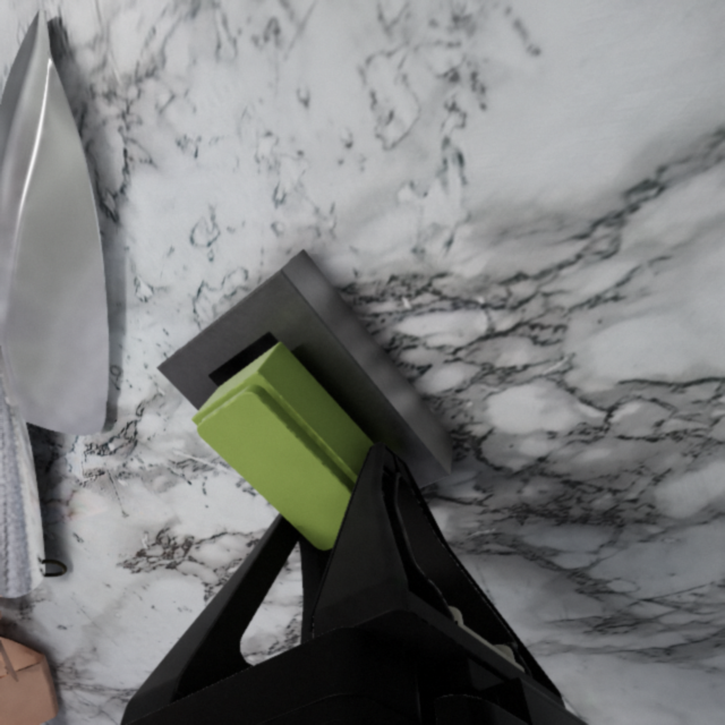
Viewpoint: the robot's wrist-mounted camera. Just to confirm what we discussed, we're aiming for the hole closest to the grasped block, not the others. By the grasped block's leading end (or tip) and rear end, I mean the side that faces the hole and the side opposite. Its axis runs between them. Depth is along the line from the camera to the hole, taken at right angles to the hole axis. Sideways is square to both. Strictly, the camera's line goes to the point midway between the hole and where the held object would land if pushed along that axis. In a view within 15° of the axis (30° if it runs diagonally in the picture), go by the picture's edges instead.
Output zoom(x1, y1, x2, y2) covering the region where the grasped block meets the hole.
zoom(80, 260, 520, 700)
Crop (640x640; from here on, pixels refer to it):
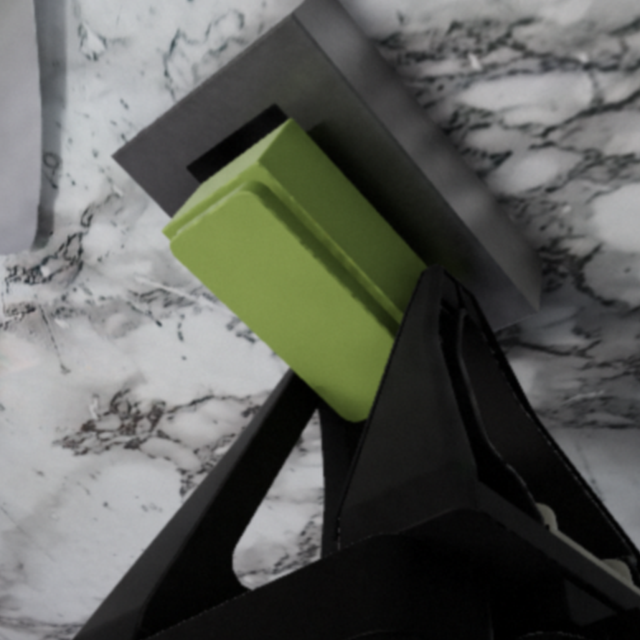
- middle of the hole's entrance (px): (315, 233)
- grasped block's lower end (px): (337, 249)
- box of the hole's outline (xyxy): [185, 102, 444, 342]
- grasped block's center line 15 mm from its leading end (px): (316, 291)
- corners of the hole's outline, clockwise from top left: (185, 167), (275, 102), (444, 298), (349, 342)
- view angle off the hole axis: 41.4 deg
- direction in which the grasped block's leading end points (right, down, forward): [0.21, -0.49, 0.85]
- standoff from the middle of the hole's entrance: 7 mm
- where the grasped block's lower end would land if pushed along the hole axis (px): (346, 231)
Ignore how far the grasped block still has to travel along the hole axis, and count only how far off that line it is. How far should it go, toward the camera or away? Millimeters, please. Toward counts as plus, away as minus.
-5 mm
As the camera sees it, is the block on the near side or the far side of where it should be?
the near side
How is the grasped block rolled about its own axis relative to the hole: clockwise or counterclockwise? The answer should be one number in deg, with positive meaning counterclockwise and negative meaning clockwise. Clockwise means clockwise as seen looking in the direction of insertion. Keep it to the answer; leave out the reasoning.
1.5
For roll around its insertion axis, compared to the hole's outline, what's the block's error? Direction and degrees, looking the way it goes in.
Counterclockwise 1.5°
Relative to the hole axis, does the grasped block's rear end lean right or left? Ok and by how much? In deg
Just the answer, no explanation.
right, 0.4 deg
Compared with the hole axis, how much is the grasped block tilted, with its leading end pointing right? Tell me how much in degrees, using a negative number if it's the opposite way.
-0.4
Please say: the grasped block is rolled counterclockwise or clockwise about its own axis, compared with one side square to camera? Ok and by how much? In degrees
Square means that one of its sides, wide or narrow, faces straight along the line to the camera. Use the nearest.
clockwise, 26.7 deg
